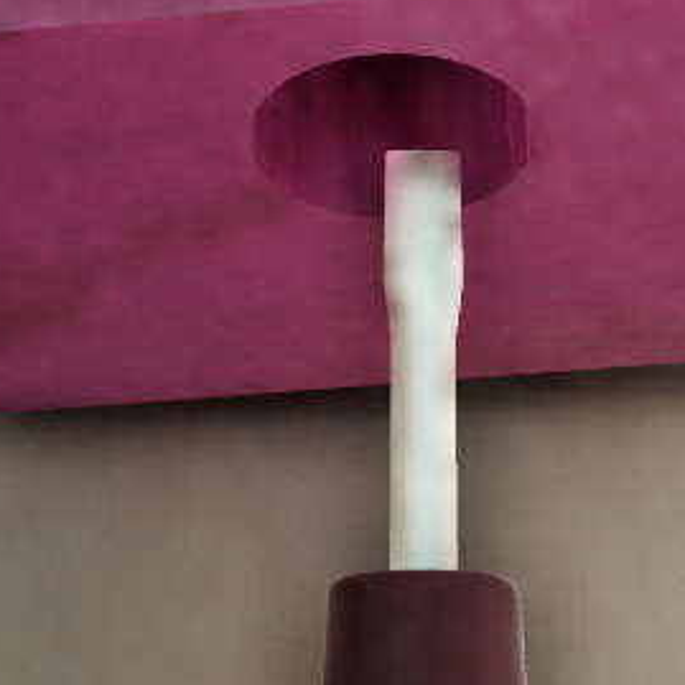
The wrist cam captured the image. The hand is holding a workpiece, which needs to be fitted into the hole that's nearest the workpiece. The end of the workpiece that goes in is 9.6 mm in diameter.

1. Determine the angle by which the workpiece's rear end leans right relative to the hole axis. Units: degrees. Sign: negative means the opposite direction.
-1
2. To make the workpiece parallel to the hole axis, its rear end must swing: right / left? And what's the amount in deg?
1° right
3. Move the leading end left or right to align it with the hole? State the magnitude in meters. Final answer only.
0.0015 m left
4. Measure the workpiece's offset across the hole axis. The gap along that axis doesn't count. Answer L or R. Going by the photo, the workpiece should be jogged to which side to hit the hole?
L
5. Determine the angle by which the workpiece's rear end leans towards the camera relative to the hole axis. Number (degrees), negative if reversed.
-12
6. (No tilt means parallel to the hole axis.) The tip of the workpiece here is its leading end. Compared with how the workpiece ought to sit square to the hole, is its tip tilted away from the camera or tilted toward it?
Toward it
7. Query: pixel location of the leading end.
[422, 152]
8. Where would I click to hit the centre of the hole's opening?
[392, 141]
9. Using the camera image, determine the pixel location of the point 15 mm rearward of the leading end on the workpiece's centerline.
[423, 437]
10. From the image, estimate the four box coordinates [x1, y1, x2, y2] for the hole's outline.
[247, 52, 536, 218]
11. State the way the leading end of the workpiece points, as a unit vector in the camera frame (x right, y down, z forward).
[-0.01, -0.96, 0.29]
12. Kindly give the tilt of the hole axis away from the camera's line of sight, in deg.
55
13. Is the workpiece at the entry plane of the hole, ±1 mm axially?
Yes
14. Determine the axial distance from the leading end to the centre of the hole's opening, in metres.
0.0005
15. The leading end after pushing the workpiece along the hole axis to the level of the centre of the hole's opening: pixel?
[422, 143]
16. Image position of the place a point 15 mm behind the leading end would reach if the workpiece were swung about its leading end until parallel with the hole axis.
[430, 415]
